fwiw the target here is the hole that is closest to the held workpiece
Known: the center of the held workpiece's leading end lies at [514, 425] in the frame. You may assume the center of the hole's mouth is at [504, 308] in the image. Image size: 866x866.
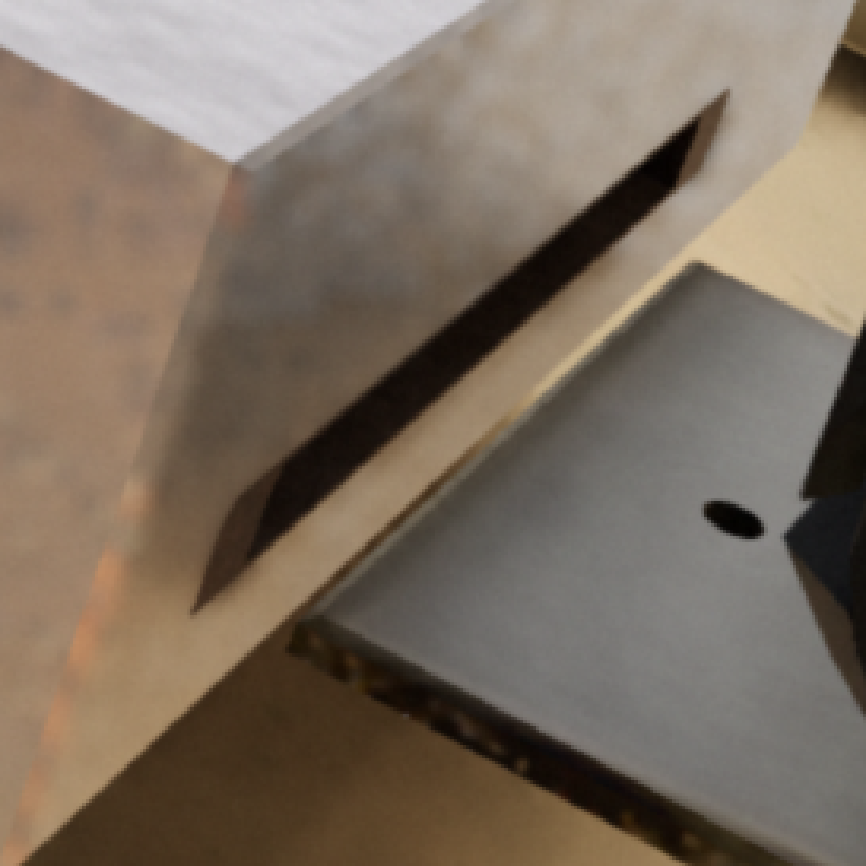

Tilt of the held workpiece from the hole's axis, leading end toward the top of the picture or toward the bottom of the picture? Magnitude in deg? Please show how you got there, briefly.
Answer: Leading end at [514, 425]
10 mm back along its center line: [659, 500]
If it were straight, that would be at [660, 499]
The difference has a component of 0.7 px toward the bottom of the picture
At about 16.7 px/mm, that's 0.7 / 16.7 = 0.0 mm
Its rear end leans asin(0.0 / 10) = 0° that way
So: 0°

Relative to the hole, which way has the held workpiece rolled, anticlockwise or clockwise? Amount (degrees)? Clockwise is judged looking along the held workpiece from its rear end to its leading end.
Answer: 1° clockwise

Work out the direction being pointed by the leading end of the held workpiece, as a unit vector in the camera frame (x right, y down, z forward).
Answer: [-0.87, -0.44, 0.23]

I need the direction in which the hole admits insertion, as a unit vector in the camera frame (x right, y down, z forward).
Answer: [-0.87, -0.43, 0.22]

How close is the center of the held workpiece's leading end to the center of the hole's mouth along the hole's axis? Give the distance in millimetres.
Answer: 3.8 mm

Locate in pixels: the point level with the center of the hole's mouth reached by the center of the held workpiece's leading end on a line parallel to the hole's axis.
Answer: [459, 397]
